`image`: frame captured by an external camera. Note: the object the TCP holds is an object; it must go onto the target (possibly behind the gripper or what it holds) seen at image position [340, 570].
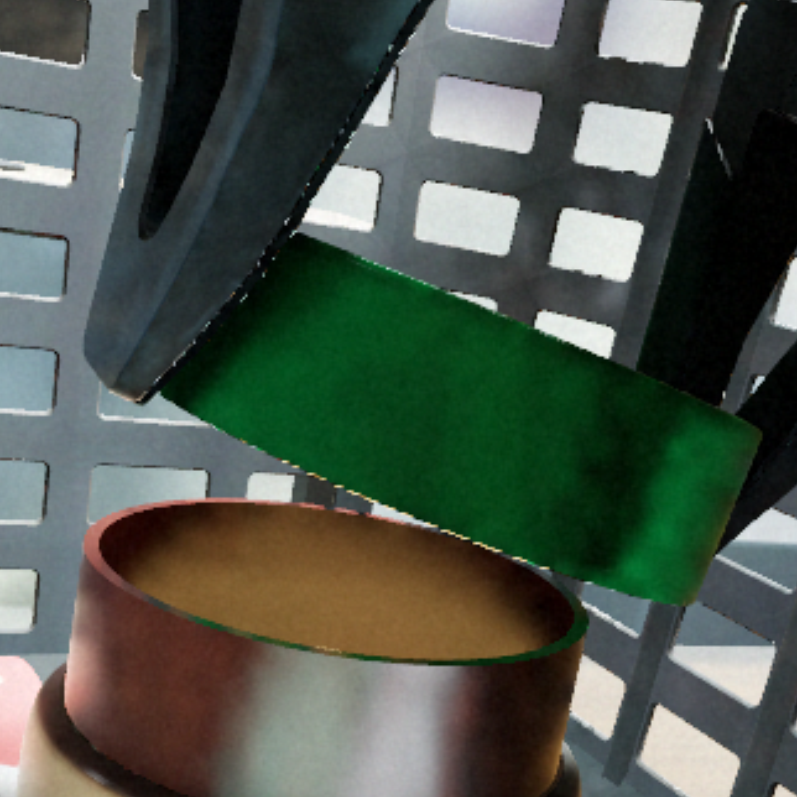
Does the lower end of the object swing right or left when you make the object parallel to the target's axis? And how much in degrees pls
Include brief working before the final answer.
Lower end at (420,486)
20 mm back along its center line: (487,323)
If it were straight, that would be at (452,313)
The difference has a component of 37.4 px right
At about 8.91 px/mm, that's 37.4 / 8.91 = 4.2 mm
Its top leans asin(4.2 / 20) = 12° that way, so its lower end points left
Answer: Right, 12 degrees
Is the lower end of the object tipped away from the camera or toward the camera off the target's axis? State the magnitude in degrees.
Toward, 7 degrees
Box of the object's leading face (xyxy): [142, 374, 693, 607]
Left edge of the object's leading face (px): (146,374)
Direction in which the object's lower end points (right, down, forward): [-0.38, 0.92, 0.11]
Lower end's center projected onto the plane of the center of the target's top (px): (403,583)
